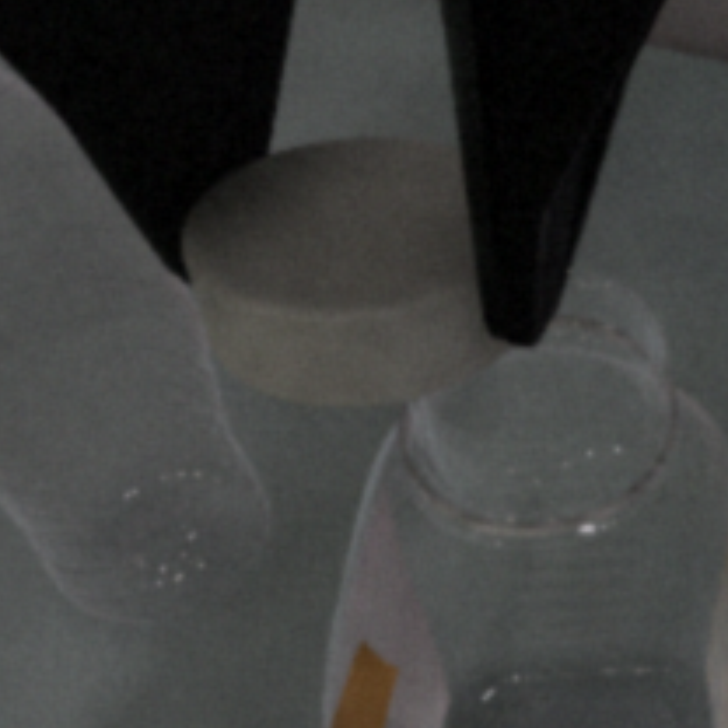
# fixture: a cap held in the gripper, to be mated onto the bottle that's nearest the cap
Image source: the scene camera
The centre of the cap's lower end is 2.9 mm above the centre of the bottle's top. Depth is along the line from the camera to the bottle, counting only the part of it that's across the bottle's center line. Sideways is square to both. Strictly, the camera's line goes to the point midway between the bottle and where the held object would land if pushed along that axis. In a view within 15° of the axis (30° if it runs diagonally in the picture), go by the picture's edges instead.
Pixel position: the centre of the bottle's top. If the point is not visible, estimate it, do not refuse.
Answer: (538,348)
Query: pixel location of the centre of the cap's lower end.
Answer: (381,301)
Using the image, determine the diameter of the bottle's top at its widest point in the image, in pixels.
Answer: 263 px
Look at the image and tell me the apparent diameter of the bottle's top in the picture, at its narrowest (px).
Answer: 187 px
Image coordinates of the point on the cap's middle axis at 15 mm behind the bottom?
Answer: (366,217)
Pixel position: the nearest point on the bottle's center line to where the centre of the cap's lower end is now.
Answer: (536,335)
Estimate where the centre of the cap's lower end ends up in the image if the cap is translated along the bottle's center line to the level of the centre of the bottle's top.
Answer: (384,314)
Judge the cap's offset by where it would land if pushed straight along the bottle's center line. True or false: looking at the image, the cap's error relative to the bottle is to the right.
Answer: False
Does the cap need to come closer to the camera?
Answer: Yes.
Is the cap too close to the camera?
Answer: No.
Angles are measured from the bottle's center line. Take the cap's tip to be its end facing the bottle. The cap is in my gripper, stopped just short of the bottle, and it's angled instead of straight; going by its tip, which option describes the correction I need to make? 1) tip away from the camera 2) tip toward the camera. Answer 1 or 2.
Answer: 1
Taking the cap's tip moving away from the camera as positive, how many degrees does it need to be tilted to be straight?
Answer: 5°
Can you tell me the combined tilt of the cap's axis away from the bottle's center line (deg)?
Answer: 6°
